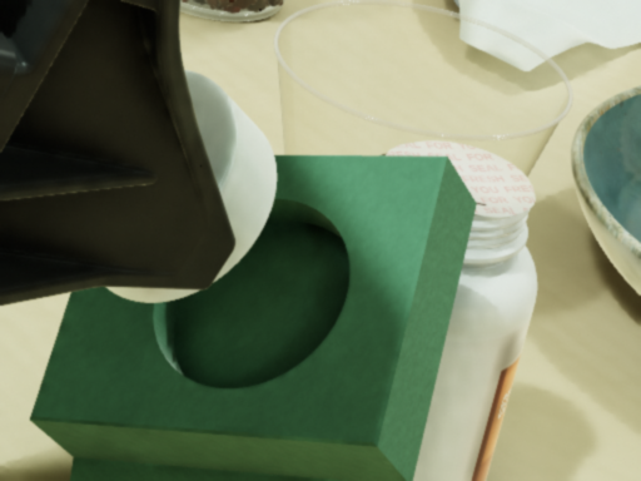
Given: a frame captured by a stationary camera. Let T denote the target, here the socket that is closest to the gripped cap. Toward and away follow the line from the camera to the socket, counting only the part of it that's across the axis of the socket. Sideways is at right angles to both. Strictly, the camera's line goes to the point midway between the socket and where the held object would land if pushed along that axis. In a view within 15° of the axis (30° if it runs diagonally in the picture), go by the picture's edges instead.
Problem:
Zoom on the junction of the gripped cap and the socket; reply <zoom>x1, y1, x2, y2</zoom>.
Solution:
<zoom>20, 40, 410, 430</zoom>
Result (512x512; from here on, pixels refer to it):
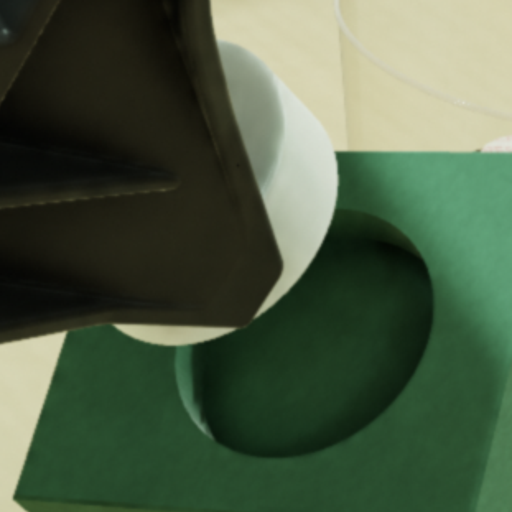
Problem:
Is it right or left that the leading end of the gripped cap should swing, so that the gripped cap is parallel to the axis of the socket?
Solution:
left
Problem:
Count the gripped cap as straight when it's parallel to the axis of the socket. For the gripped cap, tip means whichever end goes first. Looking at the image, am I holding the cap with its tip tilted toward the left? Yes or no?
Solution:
No
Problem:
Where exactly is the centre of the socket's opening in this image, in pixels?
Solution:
(302,330)
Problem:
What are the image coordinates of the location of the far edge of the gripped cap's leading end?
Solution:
(144,139)
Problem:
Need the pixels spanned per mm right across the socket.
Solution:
6.1
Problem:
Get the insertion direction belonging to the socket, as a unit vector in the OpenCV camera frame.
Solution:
[0.37, 0.49, 0.79]
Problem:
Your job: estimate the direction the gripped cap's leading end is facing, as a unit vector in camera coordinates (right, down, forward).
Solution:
[0.44, 0.47, 0.77]
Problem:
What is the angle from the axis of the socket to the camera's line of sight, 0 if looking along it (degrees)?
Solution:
38
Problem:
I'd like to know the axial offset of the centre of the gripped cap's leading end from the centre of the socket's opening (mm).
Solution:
36
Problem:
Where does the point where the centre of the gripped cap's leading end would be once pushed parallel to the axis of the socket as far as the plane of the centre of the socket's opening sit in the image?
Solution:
(304,326)
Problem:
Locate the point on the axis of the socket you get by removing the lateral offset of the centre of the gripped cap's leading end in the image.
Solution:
(208,220)
